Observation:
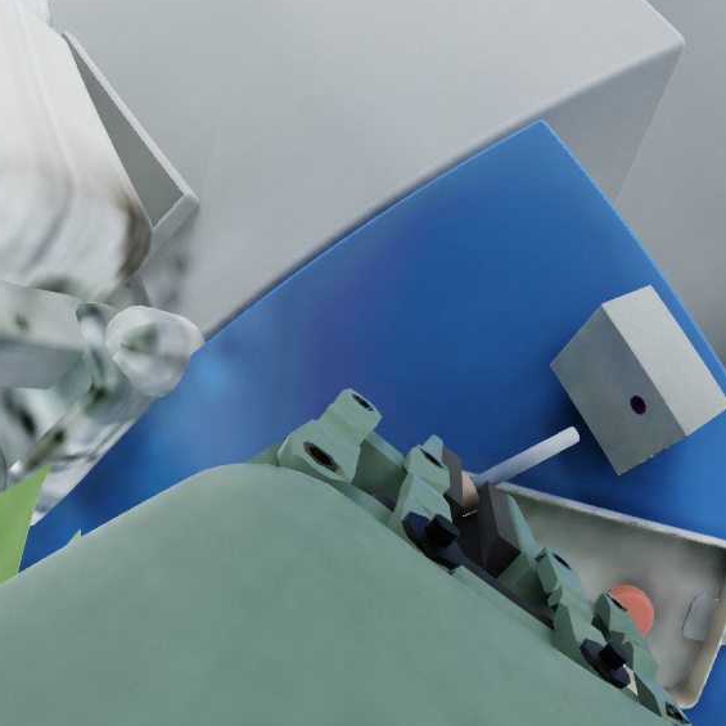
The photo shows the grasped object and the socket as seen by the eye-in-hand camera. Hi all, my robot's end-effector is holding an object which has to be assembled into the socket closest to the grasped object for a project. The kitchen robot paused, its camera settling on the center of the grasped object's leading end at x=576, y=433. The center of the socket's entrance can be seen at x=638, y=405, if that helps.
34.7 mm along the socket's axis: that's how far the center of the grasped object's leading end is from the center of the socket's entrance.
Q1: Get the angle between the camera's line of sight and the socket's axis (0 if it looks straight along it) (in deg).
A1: 50 deg
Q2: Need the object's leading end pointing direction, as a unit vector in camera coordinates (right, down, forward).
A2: [0.88, -0.44, 0.18]
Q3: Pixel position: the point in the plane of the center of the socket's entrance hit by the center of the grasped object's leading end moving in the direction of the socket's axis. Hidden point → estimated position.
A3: x=641, y=396
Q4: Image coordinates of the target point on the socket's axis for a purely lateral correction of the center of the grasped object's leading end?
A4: x=573, y=441
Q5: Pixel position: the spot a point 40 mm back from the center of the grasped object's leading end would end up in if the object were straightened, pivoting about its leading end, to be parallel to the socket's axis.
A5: x=483, y=484
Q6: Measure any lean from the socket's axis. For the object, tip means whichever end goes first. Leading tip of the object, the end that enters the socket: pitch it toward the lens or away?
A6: Away
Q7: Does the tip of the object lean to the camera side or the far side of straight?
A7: It leans to the camera side, by 14°.
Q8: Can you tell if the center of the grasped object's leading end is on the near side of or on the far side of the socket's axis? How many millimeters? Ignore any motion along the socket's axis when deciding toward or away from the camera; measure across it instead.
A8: Near side, 4.2 mm
